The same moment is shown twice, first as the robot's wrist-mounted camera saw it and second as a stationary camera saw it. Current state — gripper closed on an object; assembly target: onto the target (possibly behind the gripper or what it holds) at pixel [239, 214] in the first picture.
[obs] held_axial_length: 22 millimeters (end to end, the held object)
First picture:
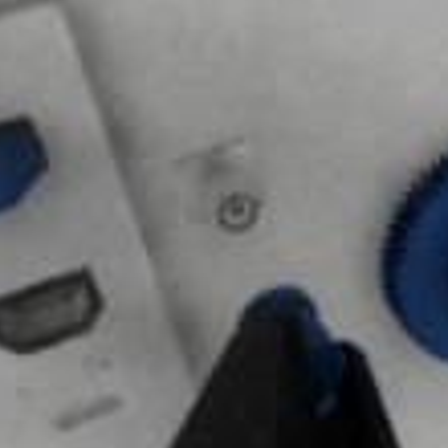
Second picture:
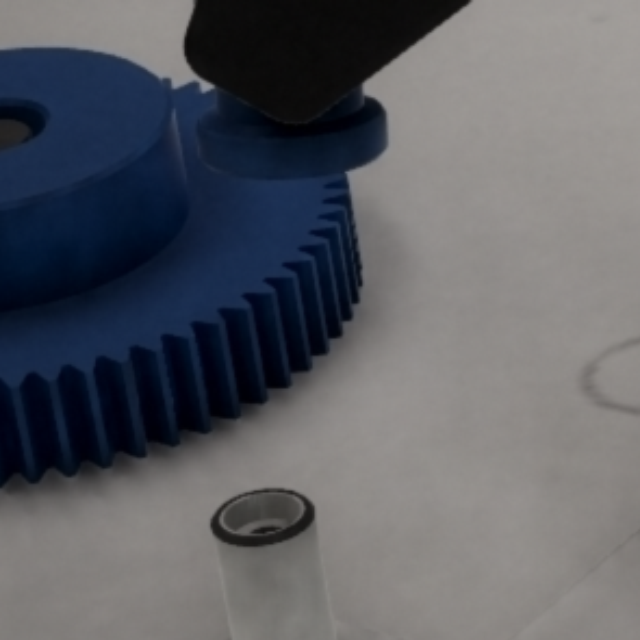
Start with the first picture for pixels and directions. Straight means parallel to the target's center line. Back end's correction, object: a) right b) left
b
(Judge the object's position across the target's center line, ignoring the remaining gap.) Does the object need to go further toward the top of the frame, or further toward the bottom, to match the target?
Further toward the top
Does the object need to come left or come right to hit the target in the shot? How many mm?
Right, 1.7 mm
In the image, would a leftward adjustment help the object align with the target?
No
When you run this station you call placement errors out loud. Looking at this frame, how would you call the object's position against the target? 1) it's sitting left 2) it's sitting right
1
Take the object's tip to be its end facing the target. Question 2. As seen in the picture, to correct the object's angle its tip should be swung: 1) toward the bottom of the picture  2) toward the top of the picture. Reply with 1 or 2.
1
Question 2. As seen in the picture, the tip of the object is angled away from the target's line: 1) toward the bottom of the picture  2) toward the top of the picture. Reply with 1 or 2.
2
